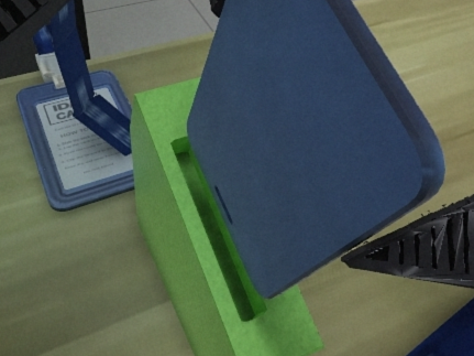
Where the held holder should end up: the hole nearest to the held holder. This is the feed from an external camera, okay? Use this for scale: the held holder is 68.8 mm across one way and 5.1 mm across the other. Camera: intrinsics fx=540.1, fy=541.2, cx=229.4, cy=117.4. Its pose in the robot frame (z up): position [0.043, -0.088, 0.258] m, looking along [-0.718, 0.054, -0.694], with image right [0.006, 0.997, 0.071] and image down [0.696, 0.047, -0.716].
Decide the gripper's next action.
It's lined up and straight, so push it straight in.
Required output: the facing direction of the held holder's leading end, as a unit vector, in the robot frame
[-0.29, -0.15, -0.95]
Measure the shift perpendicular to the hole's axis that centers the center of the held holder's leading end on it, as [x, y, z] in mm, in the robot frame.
[0.2, -0.2, 0.0]
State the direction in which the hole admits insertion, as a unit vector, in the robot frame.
[-0.31, -0.15, -0.94]
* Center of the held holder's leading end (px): (225, 209)
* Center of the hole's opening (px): (216, 222)
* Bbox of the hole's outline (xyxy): [169, 133, 268, 323]
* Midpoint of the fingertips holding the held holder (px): (247, 139)
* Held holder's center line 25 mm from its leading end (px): (241, 184)
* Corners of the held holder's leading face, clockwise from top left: (186, 139), (199, 135), (267, 287), (254, 293)
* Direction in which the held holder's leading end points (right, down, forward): [-0.21, 0.47, 0.86]
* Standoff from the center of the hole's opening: 15.5 mm
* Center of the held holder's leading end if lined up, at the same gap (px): (224, 210)
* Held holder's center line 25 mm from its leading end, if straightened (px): (241, 186)
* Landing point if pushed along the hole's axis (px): (216, 221)
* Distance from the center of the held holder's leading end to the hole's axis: 0.3 mm
